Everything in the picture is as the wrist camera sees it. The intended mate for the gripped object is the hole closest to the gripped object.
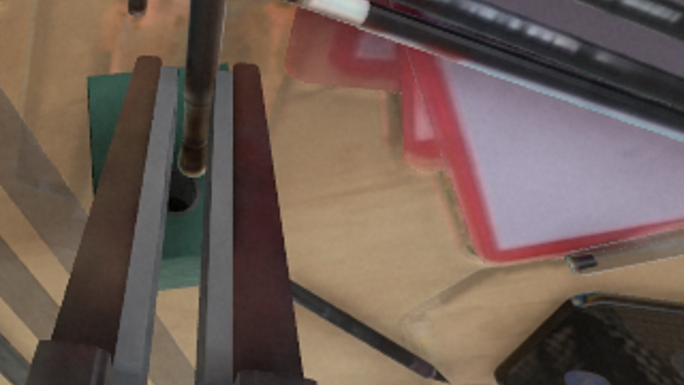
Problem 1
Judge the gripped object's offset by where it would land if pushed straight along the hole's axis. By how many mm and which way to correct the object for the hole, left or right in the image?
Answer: 2.7 mm left
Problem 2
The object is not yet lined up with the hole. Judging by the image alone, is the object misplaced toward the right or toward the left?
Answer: Toward the right
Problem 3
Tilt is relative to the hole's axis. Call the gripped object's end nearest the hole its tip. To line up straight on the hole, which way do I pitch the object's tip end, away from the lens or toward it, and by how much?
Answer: Away from the lens, 17°
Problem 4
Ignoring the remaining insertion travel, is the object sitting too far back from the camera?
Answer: Yes.
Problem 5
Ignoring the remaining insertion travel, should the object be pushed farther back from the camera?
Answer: No.
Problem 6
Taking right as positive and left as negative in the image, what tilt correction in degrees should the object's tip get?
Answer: -3°
